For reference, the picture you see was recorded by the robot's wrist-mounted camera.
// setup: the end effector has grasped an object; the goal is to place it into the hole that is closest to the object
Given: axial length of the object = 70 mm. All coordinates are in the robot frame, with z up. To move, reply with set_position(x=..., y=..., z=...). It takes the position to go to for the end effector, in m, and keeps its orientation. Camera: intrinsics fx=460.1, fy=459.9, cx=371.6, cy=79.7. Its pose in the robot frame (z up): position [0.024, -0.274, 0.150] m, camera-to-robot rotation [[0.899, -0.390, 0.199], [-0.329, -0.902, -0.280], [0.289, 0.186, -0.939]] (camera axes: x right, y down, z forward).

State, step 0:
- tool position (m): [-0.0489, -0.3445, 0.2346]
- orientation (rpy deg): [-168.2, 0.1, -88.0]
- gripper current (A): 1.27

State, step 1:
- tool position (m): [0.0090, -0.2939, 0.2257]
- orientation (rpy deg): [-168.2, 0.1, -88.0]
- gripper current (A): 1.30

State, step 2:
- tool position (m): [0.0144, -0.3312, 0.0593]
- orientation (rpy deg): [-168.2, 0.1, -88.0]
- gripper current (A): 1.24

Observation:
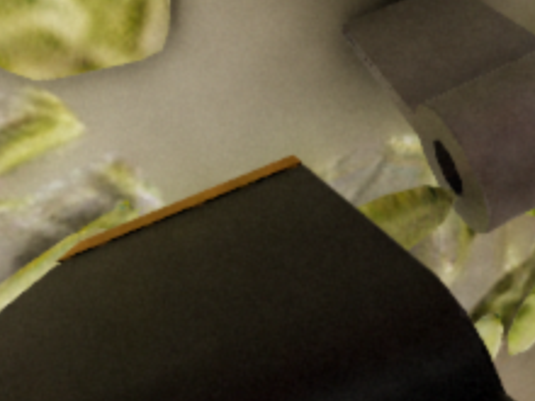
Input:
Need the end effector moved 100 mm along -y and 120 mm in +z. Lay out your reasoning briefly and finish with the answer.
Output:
Now at [0.0144, -0.3312, 0.0593]
Move by [0.0000, -0.1000, 0.1200]
x: 0.0144 + 0.0000 = 0.0144
y: -0.3312 - 0.1000 = -0.4312
z: 0.0593 + 0.1200 = 0.1793
Answer: set_position(x=0.0144, y=-0.4312, z=0.1793)
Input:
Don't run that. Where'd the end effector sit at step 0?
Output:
[-0.0489, -0.3445, 0.2346]
